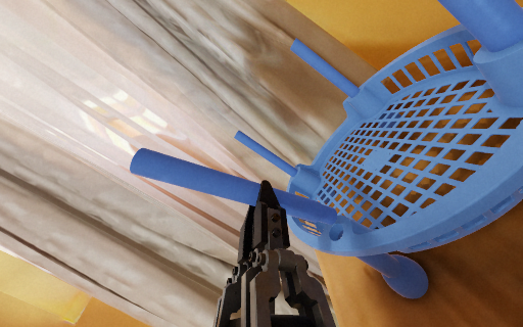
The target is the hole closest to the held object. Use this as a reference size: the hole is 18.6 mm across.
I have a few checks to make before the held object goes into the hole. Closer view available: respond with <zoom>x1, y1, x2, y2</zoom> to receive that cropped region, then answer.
<zoom>260, 140, 370, 250</zoom>
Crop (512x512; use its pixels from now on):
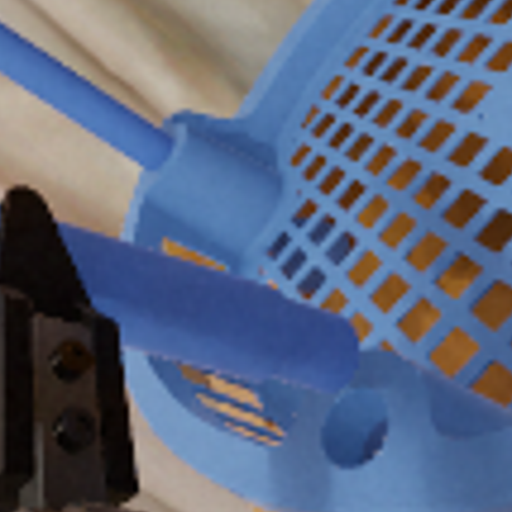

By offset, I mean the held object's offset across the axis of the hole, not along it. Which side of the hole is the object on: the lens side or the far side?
the far side

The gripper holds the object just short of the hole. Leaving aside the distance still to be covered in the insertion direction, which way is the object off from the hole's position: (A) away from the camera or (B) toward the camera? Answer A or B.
A

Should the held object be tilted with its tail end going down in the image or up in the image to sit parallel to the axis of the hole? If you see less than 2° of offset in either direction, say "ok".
Up

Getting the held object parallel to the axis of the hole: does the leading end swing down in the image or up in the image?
Down

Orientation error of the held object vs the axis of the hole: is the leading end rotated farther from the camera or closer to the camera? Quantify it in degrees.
7.2° farther
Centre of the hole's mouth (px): (353, 427)
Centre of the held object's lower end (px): (333, 353)
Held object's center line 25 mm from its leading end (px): (241, 327)
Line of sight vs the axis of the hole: 50.4°
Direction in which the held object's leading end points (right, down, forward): [0.91, 0.32, 0.26]
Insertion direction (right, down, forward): [0.83, 0.55, 0.12]
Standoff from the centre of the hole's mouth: 12 mm
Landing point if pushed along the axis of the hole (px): (373, 379)
